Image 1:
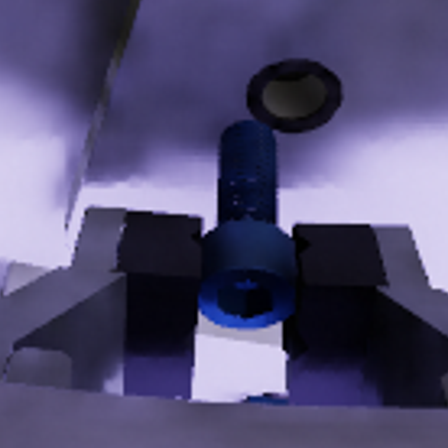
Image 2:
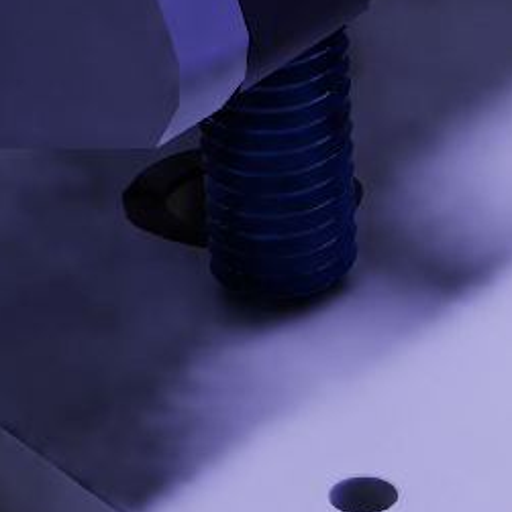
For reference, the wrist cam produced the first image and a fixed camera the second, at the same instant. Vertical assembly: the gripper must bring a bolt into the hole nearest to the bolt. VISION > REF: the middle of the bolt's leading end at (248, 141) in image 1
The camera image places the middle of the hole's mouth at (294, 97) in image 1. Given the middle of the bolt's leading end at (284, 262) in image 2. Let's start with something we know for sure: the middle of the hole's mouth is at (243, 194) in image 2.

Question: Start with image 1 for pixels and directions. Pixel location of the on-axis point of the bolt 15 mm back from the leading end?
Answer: (247, 221)

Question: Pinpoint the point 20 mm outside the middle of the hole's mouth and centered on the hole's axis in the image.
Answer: (309, 203)

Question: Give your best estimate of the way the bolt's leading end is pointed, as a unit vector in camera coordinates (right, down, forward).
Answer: [0.02, -0.55, 0.84]

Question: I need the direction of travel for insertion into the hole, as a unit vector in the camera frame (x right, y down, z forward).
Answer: [-0.04, -0.53, 0.85]

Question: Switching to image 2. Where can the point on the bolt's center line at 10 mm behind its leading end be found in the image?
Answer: (274, 102)

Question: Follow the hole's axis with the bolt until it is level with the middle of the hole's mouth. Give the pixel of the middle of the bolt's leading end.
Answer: (284, 272)

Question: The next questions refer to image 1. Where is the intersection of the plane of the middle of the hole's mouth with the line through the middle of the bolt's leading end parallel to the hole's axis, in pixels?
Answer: (248, 138)

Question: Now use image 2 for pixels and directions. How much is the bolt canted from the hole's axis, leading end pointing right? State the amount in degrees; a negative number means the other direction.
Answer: 1

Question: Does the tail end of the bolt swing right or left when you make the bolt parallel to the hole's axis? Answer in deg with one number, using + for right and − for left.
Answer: 1

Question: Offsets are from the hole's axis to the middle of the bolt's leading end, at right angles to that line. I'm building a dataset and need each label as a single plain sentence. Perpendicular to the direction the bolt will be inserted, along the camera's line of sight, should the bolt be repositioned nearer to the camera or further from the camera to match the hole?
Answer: It should be repositioned further from the camera.

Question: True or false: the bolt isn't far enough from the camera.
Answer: True

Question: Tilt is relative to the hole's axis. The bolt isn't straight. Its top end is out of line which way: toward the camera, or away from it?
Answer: toward

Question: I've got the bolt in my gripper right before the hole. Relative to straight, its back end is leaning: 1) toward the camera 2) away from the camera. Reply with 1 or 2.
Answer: 1

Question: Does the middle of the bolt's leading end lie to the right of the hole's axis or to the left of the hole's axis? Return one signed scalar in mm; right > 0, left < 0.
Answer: 2

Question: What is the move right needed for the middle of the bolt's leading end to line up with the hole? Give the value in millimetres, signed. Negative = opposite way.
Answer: -2

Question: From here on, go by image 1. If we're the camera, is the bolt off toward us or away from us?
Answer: away from us

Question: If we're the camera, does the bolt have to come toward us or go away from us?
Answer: toward us
